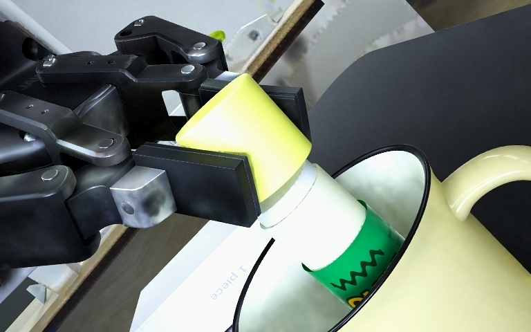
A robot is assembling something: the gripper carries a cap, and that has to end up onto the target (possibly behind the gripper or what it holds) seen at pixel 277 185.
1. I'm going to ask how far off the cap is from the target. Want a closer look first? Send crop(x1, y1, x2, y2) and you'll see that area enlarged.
crop(170, 120, 340, 290)
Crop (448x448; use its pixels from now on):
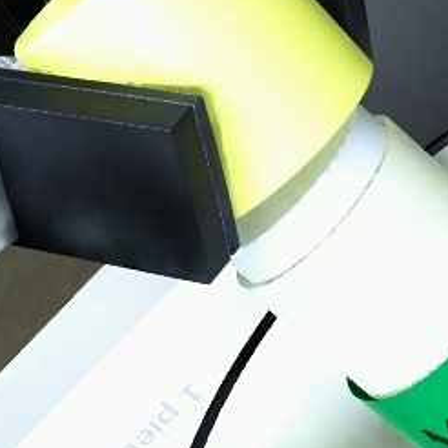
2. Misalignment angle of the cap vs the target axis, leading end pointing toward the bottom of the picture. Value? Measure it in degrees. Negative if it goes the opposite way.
+6
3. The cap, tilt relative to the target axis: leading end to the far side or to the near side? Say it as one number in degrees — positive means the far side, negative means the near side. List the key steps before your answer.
Leading end at [276, 146]
20 mm back along its center line: [162, 23]
If it were straight, that would be at [150, 37]
The difference has a component of 0.7 px to the far side
At about 1.44 px/mm, that's 0.7 / 1.44 = 0.5 mm
Its rear end leans asin(0.5 / 20) = 1° that way, so its leading end points to the near side
Answer: -1
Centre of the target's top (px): [282, 174]
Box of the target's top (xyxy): [213, 95, 355, 255]
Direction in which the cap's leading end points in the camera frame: [0.66, 0.72, 0.22]
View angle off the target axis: 74°
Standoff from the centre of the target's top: 3.3 mm
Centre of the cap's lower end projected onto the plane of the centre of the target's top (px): [296, 164]
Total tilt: 6°
